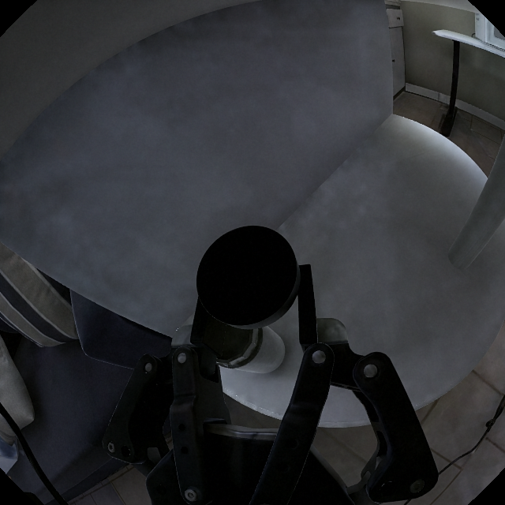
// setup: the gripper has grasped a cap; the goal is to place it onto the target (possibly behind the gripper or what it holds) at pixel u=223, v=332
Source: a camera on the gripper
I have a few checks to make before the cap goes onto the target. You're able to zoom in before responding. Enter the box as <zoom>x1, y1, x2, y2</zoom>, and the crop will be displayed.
<zoom>100, 160, 340, 400</zoom>
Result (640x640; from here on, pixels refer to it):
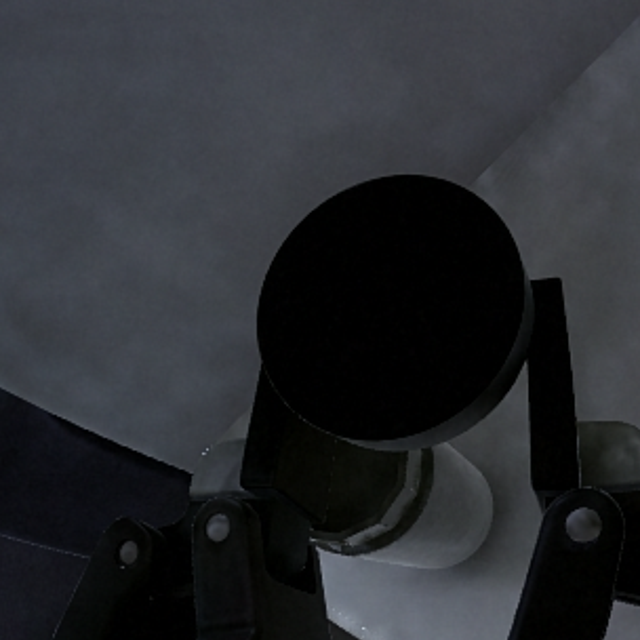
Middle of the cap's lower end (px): (403, 320)
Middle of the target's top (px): (329, 460)
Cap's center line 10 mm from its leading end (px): (383, 298)
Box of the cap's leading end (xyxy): [287, 206, 534, 451]
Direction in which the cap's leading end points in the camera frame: [0.31, 0.45, 0.84]
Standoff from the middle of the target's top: 39 mm
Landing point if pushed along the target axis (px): (458, 391)
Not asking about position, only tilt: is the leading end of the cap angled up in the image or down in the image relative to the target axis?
Up
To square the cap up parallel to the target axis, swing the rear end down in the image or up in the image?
Up
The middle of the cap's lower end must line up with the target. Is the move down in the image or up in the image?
Down
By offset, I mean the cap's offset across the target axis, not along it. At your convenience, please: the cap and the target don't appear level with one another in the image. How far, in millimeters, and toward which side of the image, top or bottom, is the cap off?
Toward the top, 14 mm
